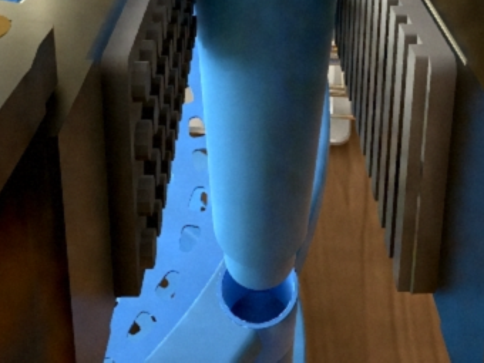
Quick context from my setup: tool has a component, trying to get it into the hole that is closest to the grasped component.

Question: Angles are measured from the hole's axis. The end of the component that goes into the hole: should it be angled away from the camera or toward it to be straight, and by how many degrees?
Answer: Toward the camera, 3°
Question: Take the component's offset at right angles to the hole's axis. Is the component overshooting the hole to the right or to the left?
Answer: right
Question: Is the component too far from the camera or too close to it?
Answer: Too close to the camera, by 6 mm.
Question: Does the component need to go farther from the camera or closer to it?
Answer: Farther from the camera, by 6 mm.
